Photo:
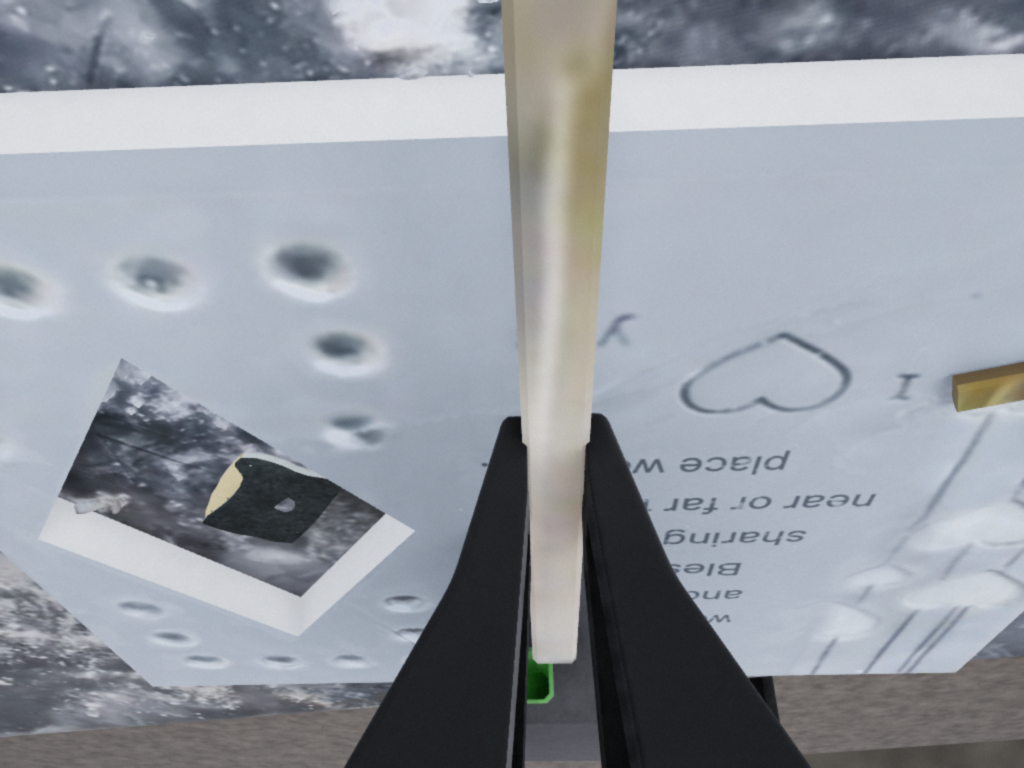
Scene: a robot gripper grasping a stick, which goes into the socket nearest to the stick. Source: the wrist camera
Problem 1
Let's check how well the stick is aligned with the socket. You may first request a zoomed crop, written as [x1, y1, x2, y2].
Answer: [470, 578, 660, 768]
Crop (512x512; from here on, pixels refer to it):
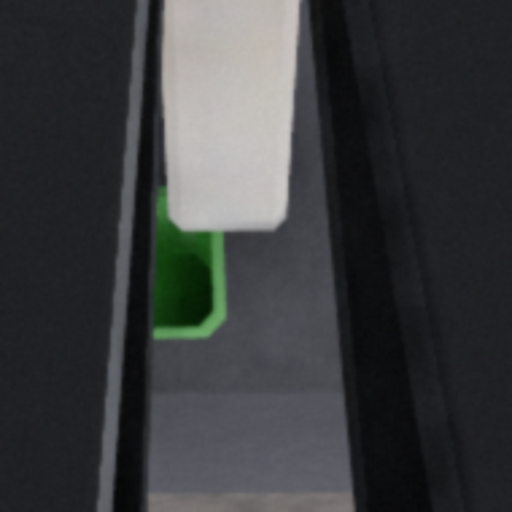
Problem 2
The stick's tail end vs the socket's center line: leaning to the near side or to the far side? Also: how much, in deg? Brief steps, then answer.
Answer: If it were straight, the stick would be seen about 19° from end-on
It's seen about 20° from end-on
Its tail end leans 20 - 19 = 1° to the far side, so its leading end points to the near side
Final answer: far side, 1°
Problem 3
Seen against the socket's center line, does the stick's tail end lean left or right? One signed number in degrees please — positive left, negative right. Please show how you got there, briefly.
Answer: Leading end at (226, 180)
30 mm back along its center line: (227, 28)
If it were straight, that would be at (229, 31)
The difference has a component of 2.1 px left
At about 14.38 px/mm, that's 2.1 / 14.38 = 0.1 mm
Its tail end leans asin(0.1 / 30) = 0° that way
Final answer: 0
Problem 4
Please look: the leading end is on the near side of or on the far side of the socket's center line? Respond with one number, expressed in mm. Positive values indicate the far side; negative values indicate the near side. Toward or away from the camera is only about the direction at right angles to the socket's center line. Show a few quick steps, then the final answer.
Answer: Leading end at (226, 180), socket at (140, 261)
Gap along the axis ≈ 12.3 mm
Pushed straight in, it lands at (225, 231)
Its miss has a component of 29.0 px to the far side
Scale that way ≈ 11.98 px/mm
Offset = 29.0 / 11.98 = 2.4 mm
Final answer: 2.4
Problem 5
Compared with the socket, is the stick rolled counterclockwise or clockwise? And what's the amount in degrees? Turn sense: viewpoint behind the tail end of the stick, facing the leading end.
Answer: clockwise, 1°
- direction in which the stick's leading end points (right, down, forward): [0.03, 0.58, 0.81]
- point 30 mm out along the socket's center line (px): (131, 130)
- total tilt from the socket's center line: 1°
